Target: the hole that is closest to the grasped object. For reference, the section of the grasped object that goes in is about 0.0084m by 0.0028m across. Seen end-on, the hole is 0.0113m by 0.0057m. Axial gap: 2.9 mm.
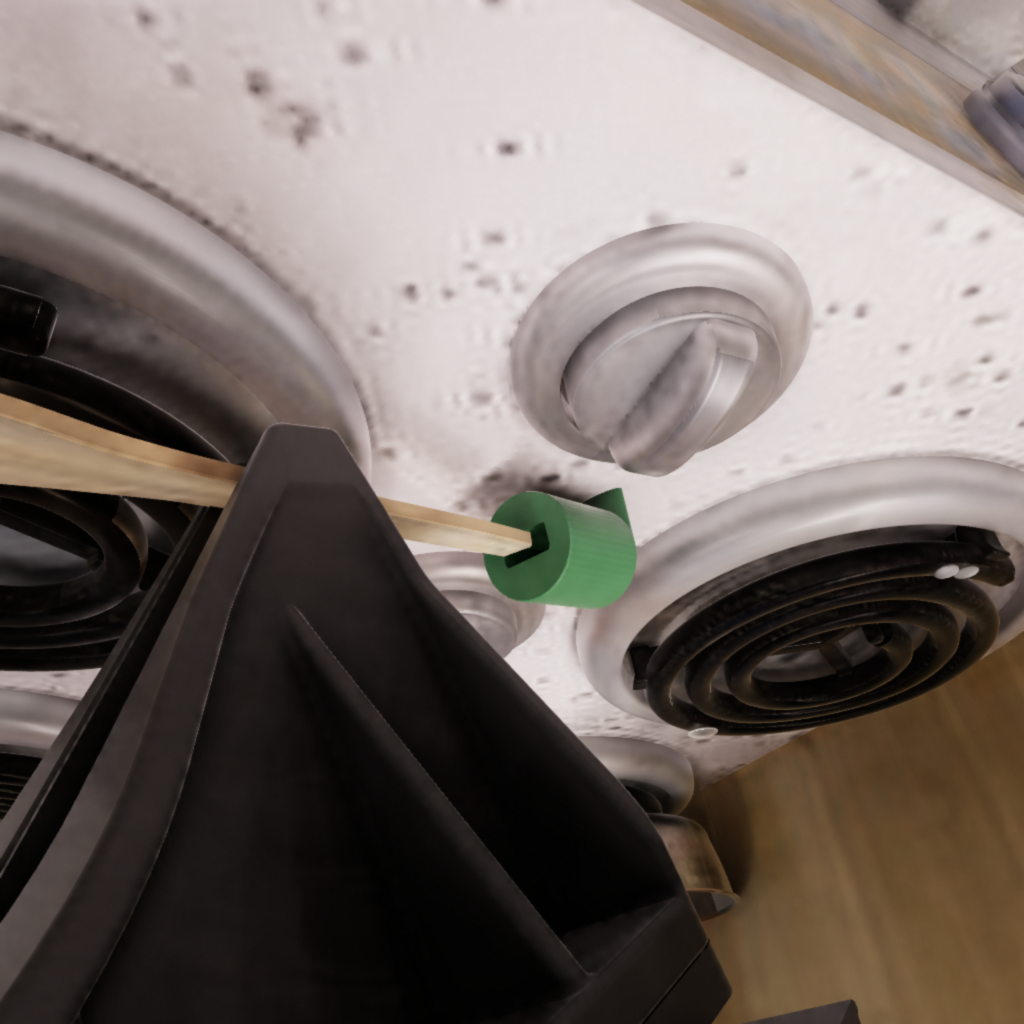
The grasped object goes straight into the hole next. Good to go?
Not yet. Roll the grasped object 5° counterclockwise, as seen from its tail end. Then slide it straight in.
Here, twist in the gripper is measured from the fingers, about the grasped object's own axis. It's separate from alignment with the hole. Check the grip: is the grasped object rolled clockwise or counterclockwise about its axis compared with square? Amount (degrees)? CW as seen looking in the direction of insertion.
12° clockwise
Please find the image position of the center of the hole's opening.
(524, 545)
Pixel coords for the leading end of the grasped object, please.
(516, 544)
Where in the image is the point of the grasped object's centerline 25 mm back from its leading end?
(424, 526)
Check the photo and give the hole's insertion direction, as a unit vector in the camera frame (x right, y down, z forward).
[0.63, 0.15, 0.76]
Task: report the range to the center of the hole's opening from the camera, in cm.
15.9 cm
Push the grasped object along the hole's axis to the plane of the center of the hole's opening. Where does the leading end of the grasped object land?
(525, 546)
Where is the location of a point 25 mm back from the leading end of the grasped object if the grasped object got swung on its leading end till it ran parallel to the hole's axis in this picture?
(423, 527)
